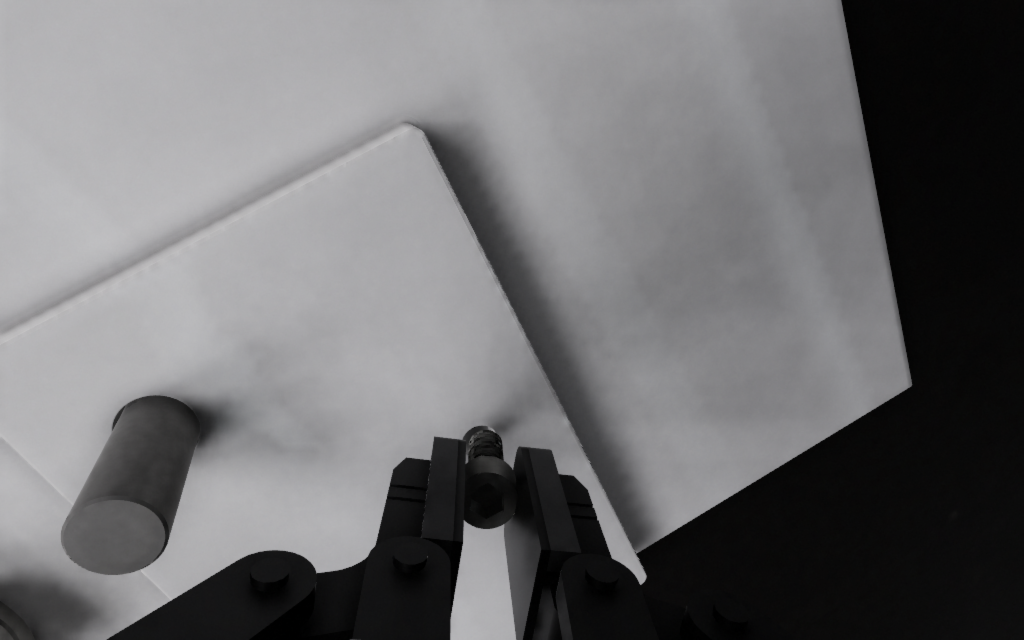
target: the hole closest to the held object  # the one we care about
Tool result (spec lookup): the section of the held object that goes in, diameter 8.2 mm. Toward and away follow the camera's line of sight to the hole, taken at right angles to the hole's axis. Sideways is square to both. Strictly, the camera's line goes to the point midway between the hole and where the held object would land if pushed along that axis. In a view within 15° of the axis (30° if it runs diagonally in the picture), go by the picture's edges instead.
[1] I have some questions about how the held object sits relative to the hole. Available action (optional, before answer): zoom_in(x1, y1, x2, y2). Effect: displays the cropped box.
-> zoom_in(420, 410, 570, 560)
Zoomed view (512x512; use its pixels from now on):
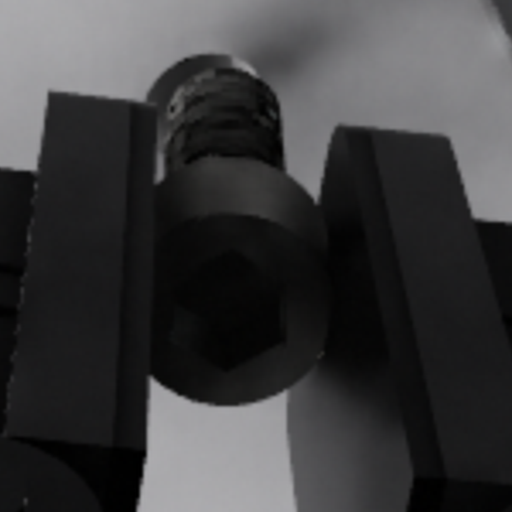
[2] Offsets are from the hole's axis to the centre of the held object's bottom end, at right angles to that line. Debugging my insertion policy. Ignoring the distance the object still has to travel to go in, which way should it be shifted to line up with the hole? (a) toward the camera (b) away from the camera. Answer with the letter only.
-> b
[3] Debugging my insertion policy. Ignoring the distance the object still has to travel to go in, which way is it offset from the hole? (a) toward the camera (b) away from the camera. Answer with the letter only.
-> a
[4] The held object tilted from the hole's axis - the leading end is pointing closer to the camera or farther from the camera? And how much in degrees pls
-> Farther, 13°
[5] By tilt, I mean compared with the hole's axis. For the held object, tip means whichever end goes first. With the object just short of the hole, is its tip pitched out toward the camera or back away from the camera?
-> Back away from the camera
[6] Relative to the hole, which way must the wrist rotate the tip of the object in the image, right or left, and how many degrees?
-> Left, 9 degrees
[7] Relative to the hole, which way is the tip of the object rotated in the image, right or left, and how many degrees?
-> Right, 9 degrees
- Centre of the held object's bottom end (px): (223, 117)
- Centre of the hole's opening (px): (204, 109)
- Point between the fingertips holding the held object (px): (225, 307)
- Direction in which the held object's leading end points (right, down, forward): [-0.05, -0.22, 0.97]
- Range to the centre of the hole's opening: 16.9 cm
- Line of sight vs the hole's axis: 34°
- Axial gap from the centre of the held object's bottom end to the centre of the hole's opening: 5.8 mm
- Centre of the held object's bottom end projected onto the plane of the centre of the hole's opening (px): (204, 76)
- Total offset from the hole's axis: 2.8 mm
